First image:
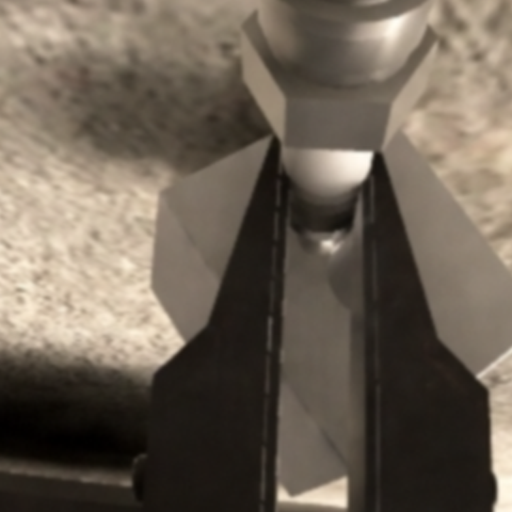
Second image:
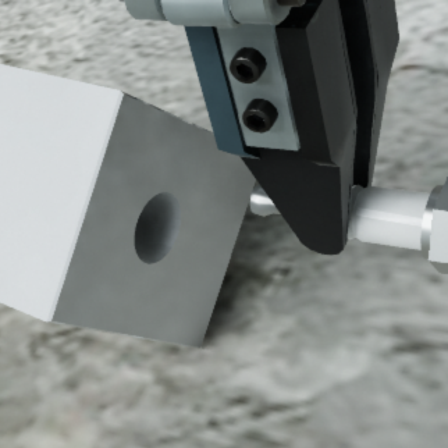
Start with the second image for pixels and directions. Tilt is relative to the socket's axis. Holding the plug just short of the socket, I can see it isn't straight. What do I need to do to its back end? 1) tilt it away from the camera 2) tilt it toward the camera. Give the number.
2

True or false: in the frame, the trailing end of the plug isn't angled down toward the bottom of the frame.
True

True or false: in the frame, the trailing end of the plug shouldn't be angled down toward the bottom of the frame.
False

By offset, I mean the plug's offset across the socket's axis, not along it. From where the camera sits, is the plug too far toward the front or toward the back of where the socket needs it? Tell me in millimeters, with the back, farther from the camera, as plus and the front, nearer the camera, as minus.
+6 mm

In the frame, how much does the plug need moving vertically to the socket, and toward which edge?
11 mm, toward the bottom edge
